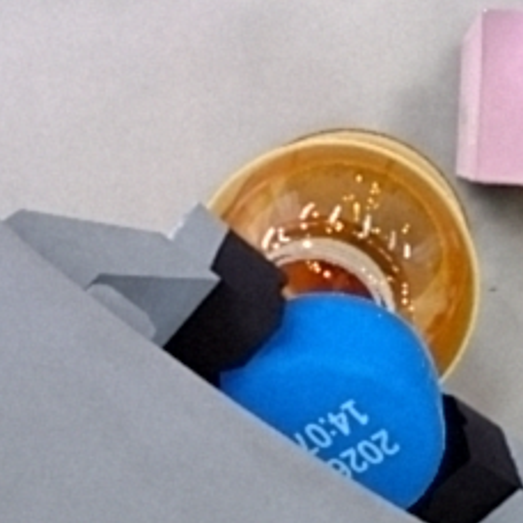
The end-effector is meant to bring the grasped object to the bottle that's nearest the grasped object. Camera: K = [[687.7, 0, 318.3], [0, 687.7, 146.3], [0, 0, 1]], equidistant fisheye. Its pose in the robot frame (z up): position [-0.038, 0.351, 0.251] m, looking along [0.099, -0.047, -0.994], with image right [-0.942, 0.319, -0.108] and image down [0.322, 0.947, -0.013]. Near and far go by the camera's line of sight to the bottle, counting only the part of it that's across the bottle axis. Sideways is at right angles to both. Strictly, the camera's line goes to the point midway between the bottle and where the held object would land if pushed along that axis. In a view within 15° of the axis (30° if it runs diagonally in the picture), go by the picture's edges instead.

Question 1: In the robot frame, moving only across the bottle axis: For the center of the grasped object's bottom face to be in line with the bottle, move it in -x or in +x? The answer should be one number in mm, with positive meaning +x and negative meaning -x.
2.8
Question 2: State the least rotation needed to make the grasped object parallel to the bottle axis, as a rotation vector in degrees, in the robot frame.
[15, -1, 0]
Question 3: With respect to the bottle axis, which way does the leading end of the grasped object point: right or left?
Left
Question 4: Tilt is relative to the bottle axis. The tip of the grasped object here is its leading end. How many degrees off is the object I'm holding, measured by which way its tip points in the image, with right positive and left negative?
-8°
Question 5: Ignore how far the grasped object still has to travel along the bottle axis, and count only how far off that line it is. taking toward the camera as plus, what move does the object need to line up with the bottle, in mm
+1.8 mm
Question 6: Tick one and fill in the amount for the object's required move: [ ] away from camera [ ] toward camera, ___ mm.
Toward camera, 1.8 mm
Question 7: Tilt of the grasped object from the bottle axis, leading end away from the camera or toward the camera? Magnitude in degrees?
Toward, 13 degrees
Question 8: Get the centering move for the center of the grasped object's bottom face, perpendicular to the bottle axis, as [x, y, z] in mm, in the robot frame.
[2.8, -4.6, 0.0]
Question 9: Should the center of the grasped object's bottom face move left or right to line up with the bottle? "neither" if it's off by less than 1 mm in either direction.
Left
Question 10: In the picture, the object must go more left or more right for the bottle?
More left
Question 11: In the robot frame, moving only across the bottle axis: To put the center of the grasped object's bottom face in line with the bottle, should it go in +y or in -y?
-y
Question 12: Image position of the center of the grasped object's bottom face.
(326, 388)
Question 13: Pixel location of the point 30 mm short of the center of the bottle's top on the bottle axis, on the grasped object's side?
(276, 396)
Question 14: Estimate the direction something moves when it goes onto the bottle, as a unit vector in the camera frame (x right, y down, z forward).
[0.11, 0.01, 0.99]
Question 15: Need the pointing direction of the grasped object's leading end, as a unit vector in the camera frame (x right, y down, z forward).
[0.04, -0.24, 0.97]
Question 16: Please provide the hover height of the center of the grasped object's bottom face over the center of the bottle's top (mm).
16.8 mm
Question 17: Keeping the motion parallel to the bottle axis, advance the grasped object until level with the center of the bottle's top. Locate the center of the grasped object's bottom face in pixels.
(337, 351)
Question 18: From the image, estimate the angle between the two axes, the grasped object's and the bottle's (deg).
15 degrees
